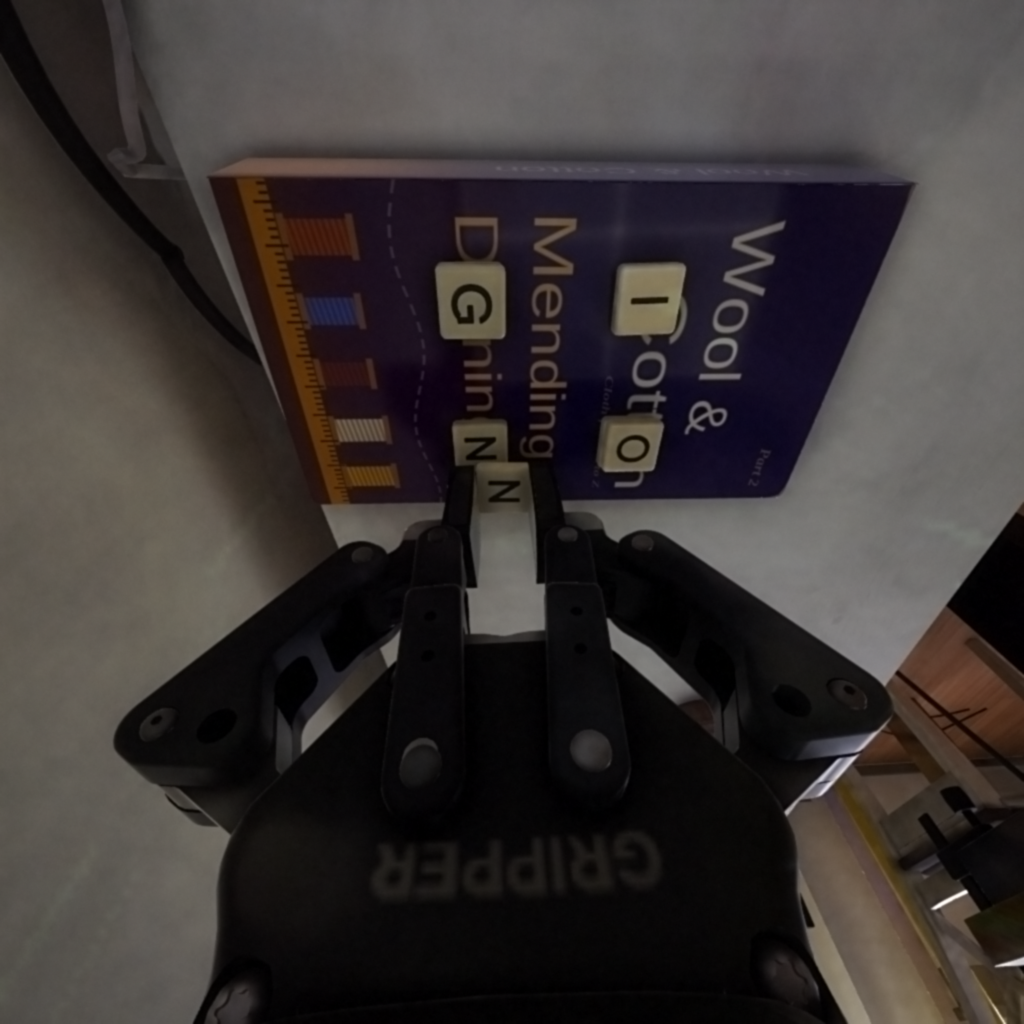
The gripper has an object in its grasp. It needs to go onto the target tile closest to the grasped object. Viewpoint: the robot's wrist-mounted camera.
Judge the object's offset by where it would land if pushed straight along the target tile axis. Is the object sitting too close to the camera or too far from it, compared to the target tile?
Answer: Too far
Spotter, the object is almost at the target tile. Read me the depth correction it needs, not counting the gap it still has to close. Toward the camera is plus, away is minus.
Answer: +11.1 mm
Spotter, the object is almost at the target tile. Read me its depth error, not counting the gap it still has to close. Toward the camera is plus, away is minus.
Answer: -11.1 mm
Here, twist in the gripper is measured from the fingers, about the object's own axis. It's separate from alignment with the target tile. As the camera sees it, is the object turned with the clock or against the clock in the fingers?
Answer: with
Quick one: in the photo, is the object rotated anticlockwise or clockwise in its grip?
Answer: It's rotated clockwise in its grip.
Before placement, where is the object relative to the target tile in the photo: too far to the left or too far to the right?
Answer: It's too far to the right.
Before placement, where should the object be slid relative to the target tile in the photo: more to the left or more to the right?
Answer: It should be slid more to the left.
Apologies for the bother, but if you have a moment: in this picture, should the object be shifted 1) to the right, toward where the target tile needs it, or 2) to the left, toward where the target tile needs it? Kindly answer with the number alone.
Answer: 2
